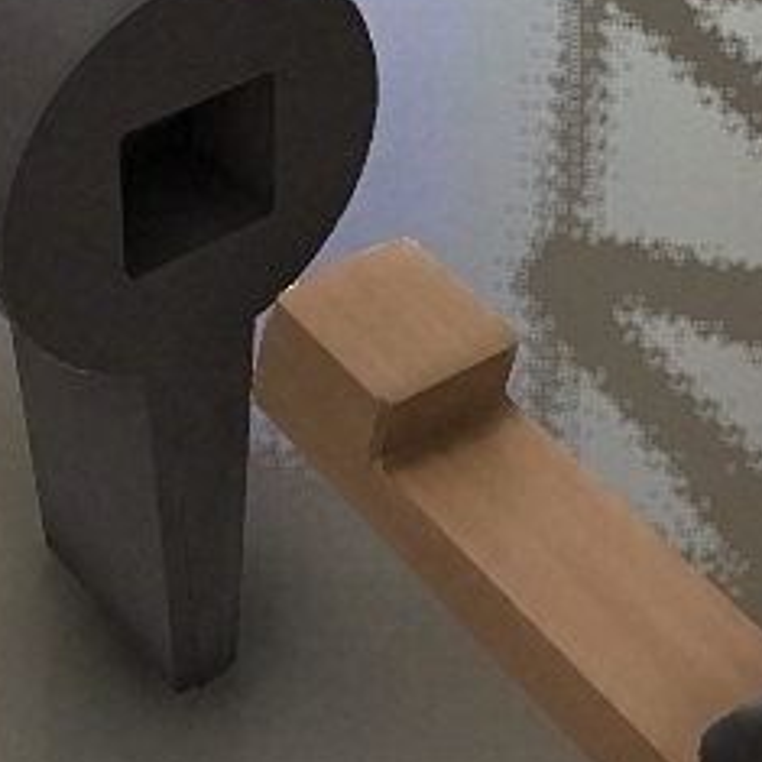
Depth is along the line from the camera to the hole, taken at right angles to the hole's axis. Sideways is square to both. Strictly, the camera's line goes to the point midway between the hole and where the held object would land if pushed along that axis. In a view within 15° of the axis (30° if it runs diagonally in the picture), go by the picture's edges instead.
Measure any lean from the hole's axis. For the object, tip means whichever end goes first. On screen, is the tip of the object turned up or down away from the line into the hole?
up
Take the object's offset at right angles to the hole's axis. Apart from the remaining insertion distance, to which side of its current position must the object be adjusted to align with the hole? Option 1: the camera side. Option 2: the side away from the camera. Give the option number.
2
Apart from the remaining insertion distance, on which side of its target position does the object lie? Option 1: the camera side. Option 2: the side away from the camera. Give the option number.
1
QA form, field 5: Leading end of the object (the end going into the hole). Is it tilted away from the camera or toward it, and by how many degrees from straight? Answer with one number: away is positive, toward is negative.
-6.3°
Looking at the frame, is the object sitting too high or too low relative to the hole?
Too low
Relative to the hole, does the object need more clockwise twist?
No.
